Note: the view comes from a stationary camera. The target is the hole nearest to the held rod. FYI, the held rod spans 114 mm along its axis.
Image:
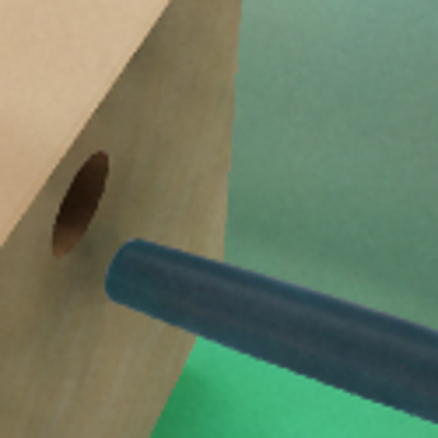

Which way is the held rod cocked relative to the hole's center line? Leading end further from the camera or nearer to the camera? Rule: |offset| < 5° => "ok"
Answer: ok
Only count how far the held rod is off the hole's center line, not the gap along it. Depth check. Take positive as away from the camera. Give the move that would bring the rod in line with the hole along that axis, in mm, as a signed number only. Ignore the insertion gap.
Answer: -5
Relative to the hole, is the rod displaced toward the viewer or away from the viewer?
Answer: Away from the viewer
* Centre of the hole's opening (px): (81, 203)
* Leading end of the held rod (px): (113, 265)
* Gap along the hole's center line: 3 mm
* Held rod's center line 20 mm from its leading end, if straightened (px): (351, 349)
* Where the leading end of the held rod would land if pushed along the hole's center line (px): (81, 254)
